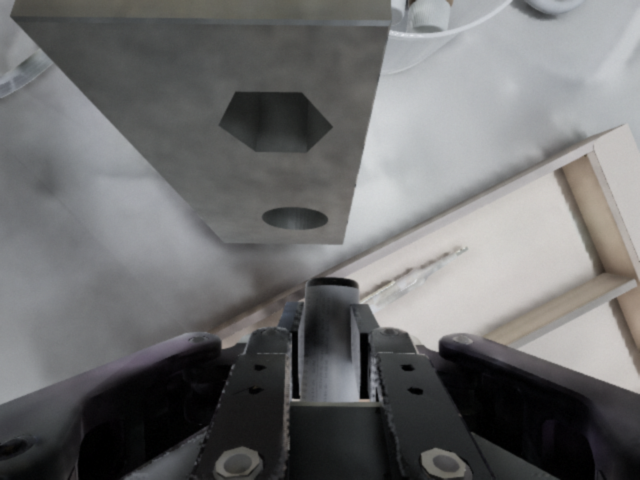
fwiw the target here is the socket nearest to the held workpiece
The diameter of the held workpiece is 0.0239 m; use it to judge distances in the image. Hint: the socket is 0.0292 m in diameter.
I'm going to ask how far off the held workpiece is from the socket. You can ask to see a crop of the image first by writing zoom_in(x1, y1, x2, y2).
zoom_in(160, 160, 440, 440)
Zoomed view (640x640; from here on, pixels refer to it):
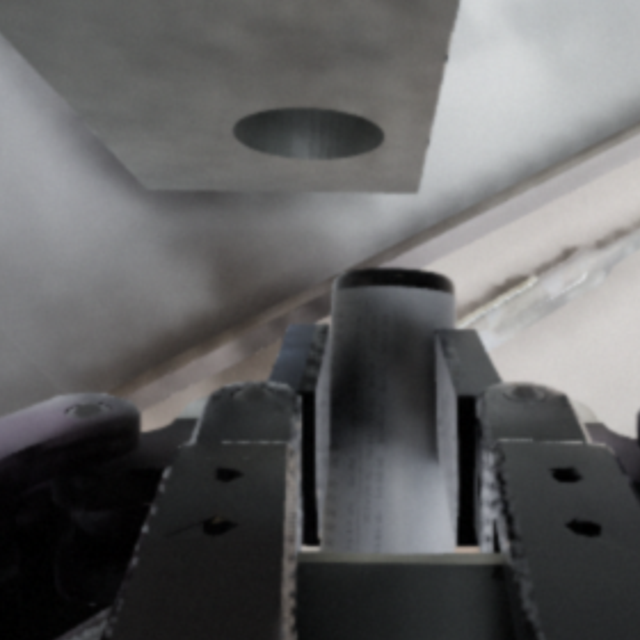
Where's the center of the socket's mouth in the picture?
[309, 136]
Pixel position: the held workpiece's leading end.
[394, 276]
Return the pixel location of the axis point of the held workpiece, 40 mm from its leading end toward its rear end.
[388, 497]
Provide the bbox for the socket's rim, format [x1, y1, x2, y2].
[232, 107, 384, 159]
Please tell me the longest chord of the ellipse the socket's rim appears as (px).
152 px
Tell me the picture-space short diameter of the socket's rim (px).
51 px
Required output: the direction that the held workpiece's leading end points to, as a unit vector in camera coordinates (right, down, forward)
[0.04, -0.96, 0.28]
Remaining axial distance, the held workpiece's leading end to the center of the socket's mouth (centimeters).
2.58 cm
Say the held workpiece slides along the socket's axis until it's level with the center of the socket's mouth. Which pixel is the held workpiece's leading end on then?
[395, 150]
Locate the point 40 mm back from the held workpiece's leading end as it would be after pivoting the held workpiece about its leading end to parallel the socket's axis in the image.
[392, 497]
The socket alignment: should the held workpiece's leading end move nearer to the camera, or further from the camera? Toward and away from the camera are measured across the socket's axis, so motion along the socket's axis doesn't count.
nearer
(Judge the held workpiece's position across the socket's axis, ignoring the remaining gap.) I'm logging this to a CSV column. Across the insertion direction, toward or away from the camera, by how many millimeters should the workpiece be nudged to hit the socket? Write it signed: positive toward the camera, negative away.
7.5
